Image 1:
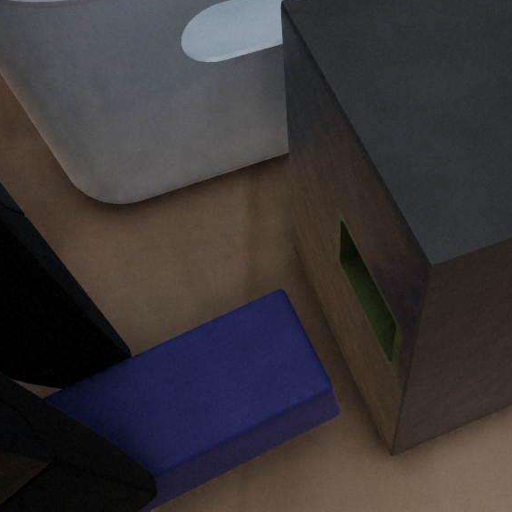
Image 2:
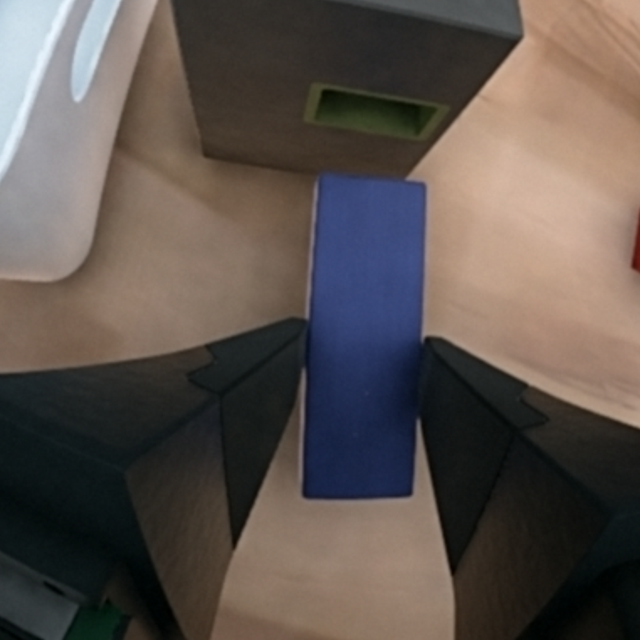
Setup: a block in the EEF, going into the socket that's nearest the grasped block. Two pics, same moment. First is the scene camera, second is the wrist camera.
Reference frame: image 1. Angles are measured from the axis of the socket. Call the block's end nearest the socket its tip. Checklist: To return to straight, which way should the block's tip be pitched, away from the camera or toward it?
The tip should be pitched 6° away from the camera.

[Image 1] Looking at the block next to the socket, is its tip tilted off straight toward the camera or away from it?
Its tip is tilted off toward the camera.

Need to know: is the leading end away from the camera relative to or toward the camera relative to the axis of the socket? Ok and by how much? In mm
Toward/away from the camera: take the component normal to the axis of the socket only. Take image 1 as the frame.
away, 9.5 mm

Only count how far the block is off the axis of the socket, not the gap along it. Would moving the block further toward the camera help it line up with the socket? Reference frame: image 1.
Yes

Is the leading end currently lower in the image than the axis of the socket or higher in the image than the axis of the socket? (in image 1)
lower

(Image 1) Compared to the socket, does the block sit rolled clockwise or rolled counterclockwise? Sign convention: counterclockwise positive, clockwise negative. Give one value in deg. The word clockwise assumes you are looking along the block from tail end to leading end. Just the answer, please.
+3

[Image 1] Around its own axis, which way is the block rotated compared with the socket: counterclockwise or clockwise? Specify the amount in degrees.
counterclockwise, 3°

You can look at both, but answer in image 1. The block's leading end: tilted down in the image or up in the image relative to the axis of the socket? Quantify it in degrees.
up, 6°

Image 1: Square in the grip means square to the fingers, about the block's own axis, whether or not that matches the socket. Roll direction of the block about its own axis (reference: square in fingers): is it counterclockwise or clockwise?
clockwise
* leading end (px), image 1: (313, 349)
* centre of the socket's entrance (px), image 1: (365, 291)
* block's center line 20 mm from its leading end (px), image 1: (221, 394)
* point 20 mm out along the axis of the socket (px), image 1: (268, 325)
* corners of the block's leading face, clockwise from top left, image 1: (282, 284), (333, 386), (343, 415), (295, 319)
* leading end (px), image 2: (369, 182)
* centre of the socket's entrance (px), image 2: (373, 114)
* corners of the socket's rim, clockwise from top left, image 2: (322, 87), (439, 107), (417, 137), (313, 120)
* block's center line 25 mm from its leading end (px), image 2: (363, 287)
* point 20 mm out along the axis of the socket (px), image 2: (368, 197)
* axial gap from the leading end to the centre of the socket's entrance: 12.2 mm
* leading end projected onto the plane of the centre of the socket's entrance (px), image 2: (372, 137)
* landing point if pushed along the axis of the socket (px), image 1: (367, 329)

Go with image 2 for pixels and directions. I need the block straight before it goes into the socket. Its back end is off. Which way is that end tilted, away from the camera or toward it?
Away from the camera.
